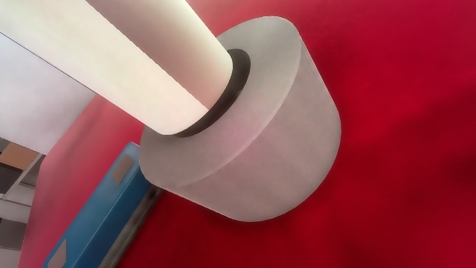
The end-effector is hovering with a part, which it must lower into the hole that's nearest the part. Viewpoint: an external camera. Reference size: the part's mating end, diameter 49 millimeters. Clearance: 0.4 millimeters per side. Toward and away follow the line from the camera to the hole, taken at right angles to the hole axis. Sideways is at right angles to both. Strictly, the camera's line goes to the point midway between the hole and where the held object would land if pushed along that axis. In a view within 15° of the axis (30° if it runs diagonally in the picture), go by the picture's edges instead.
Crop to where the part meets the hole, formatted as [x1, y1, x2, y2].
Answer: [40, 0, 300, 260]
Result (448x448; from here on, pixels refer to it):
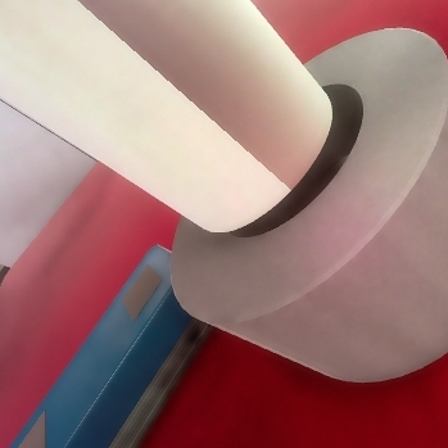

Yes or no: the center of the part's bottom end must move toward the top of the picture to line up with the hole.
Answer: Yes

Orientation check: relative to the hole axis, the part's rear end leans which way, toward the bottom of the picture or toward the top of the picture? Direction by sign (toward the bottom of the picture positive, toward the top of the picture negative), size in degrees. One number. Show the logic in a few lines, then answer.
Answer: Leading end at x=263, y=160
30 mm back along its center line: x=168, y=74
If it were straight, that would be at x=167, y=75
The difference has a component of 1.7 px toward the top of the picture
At about 4.48 px/mm, that's 1.7 / 4.48 = 0.4 mm
Its rear end leans asin(0.4 / 30) = 1° that way, so its leading end points toward the bottom of the picture
=> -1

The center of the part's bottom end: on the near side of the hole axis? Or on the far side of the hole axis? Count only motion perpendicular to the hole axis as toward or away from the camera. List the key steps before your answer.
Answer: Leading end at x=263, y=160, hole at x=283, y=155
Gap along the axis ≈ 0.8 mm
Pushed straight in, it lands at x=265, y=162
Its miss has a component of 9.3 px to the far side
Scale that way ≈ 1.61 px/mm
Offset = 9.3 / 1.61 = 5.8 mm
=> Far side

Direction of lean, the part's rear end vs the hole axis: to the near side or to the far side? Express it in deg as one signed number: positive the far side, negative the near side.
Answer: 1
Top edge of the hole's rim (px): x=347, y=84
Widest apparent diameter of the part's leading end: 179 px
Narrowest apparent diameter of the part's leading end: 72 px
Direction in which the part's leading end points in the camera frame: [0.59, 0.53, 0.61]
